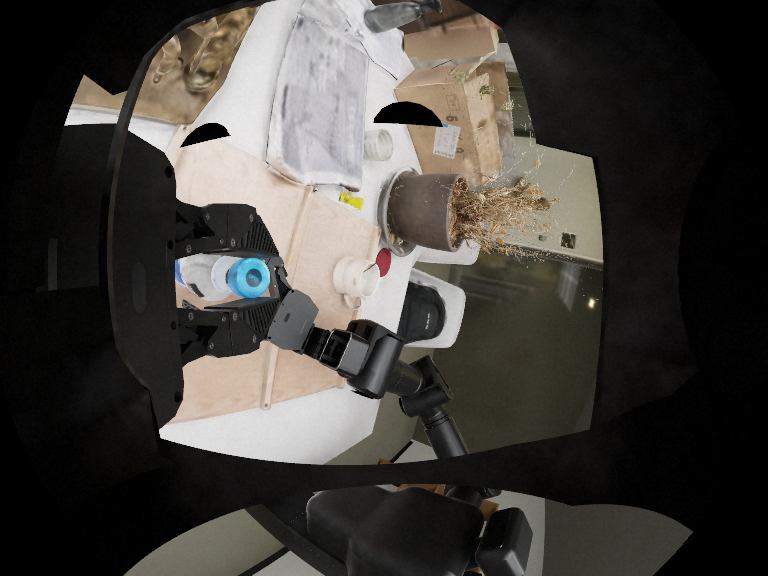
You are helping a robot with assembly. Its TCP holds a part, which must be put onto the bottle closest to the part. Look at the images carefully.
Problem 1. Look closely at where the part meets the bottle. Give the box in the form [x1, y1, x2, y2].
[210, 220, 310, 320]
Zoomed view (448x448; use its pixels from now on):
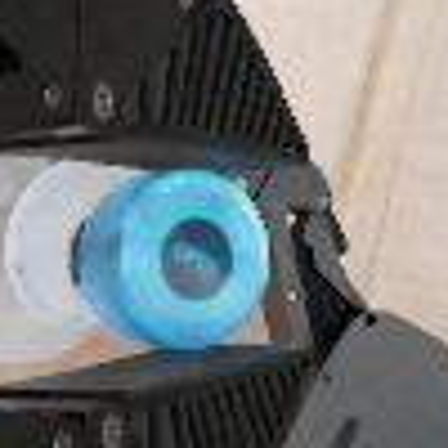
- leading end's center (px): (156, 259)
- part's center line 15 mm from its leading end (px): (191, 259)
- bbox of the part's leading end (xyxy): [78, 172, 230, 346]
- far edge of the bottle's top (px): (169, 275)
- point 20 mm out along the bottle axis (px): (172, 276)
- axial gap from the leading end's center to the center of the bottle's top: 13.8 mm
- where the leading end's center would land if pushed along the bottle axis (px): (120, 246)
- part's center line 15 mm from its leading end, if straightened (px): (200, 275)
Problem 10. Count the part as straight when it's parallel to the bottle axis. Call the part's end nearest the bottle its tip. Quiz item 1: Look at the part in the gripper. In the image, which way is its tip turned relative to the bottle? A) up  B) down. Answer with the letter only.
B
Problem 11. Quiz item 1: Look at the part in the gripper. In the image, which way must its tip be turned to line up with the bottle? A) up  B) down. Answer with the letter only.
A
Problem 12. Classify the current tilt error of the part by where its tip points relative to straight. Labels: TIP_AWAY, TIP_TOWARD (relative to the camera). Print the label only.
TIP_AWAY
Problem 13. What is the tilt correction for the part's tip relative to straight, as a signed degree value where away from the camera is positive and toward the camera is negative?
-10°
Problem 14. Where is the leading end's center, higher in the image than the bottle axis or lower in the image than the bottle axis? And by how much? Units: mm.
higher, 1.9 mm
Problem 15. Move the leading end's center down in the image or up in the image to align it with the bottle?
down
